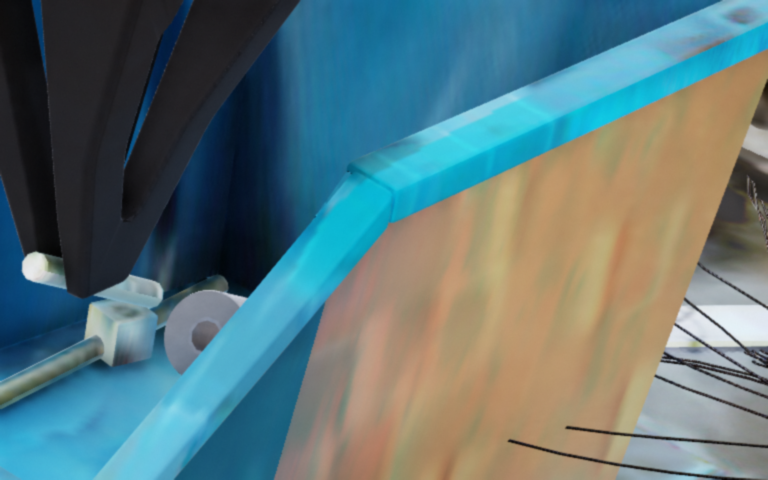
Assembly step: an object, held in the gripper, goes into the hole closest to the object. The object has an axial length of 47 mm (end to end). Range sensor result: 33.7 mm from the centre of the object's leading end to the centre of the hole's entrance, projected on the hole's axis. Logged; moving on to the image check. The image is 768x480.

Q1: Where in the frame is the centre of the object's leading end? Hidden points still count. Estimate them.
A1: (151, 294)
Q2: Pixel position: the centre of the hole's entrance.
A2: (206, 336)
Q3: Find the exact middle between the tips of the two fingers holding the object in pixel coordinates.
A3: (78, 281)
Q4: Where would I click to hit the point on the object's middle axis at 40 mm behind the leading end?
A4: (52, 270)
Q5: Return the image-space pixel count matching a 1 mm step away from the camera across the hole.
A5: 4.6
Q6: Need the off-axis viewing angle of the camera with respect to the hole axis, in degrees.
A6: 25°
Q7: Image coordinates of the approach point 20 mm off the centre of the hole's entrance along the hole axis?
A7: (162, 328)
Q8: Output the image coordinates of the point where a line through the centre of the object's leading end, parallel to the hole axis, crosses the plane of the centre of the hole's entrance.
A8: (225, 310)
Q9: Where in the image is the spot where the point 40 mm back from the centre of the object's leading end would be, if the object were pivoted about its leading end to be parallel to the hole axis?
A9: (53, 272)
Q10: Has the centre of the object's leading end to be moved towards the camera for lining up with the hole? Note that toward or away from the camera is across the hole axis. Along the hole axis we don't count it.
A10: No
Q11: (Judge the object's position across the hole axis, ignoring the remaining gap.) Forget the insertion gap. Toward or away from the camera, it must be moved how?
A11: Away from the camera
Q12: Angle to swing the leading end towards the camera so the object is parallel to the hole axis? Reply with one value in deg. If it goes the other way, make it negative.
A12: 0
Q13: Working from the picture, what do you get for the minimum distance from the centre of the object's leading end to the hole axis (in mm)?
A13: 6.4 mm
